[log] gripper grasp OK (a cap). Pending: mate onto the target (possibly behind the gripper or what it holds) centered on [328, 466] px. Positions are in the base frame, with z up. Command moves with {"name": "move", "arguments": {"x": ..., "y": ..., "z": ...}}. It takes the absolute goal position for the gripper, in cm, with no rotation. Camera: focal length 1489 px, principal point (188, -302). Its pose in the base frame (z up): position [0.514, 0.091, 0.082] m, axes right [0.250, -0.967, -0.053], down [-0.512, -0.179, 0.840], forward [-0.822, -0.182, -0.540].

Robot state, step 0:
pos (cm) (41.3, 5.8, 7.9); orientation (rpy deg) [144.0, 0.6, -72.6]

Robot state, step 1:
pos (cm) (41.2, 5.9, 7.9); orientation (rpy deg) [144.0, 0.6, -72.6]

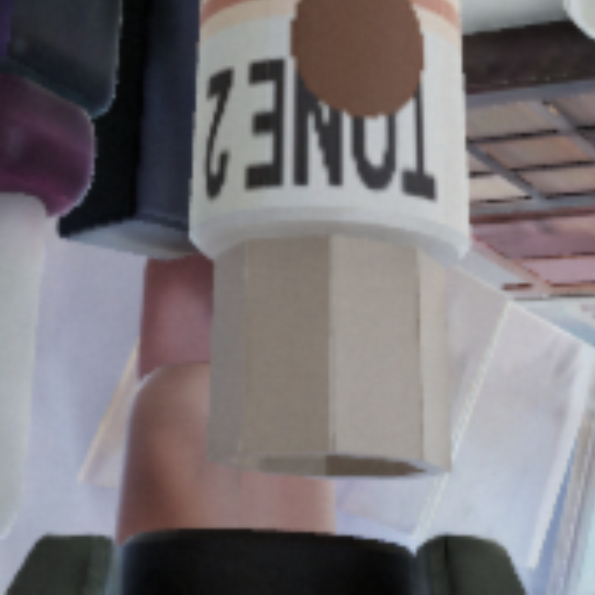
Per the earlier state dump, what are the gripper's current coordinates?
(41.2, 5.9, 7.9)

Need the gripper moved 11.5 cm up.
{"name": "move", "arguments": {"x": 41.2, "y": 5.9, "z": 19.4}}

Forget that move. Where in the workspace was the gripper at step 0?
(41.3, 5.8, 7.9)
